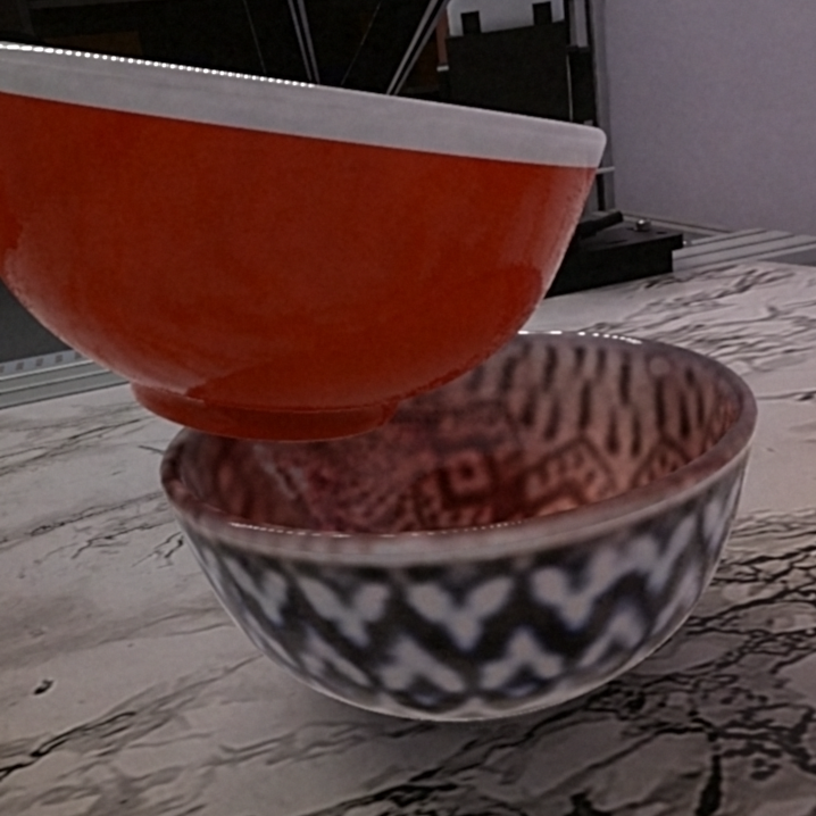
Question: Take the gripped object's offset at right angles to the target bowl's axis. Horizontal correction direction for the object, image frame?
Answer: right
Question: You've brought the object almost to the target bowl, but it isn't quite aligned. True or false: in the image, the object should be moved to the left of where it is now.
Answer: False
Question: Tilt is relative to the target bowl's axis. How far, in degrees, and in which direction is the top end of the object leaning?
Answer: 14° to the right
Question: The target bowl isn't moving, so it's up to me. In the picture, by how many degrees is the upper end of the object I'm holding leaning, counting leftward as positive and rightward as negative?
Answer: -14°
